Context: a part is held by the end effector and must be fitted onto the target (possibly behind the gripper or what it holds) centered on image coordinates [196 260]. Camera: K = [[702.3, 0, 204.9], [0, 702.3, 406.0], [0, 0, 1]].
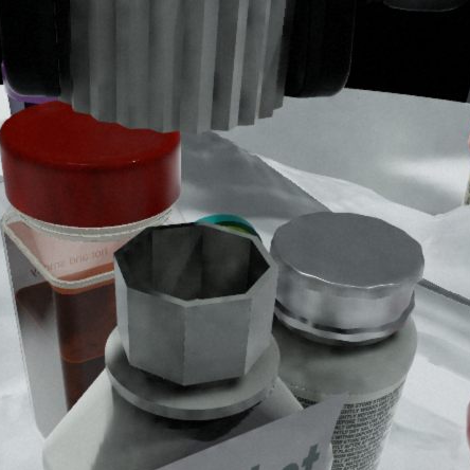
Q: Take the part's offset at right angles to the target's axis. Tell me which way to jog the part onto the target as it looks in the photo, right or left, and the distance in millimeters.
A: Right, 4.8 millimeters
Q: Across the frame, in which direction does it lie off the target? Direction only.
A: left
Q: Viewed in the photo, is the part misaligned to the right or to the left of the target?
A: Left
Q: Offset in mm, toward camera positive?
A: -2.2 mm
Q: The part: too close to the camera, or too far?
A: Too far
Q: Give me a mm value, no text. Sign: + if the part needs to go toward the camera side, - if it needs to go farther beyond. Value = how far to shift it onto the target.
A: 2.2
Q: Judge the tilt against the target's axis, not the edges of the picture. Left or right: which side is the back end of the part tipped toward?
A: Right
